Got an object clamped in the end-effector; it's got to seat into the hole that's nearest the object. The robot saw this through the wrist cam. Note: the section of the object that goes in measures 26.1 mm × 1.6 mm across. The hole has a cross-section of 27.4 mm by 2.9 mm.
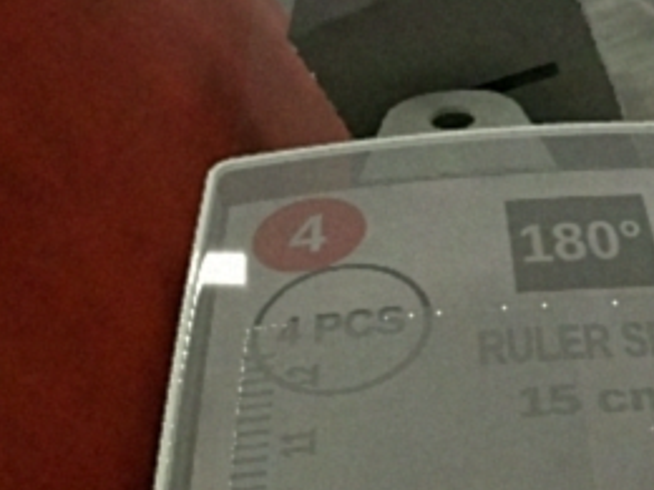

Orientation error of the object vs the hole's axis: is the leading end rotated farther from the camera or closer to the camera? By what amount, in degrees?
Closer, 2.0°
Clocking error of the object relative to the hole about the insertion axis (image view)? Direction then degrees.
CW 18.4 deg
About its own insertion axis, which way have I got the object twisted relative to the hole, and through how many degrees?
Clockwise, through 18.4 degrees.
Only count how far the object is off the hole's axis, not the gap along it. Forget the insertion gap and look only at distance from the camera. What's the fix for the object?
Move it away from the camera.
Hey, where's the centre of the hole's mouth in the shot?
(478, 93)
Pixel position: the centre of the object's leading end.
(451, 94)
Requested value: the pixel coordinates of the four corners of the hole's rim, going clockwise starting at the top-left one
(397, 115), (555, 60), (561, 74), (404, 127)
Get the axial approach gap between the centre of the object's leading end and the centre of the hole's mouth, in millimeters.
3 mm
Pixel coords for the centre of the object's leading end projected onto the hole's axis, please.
(479, 103)
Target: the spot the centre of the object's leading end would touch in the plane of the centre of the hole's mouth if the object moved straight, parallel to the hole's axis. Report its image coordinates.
(451, 84)
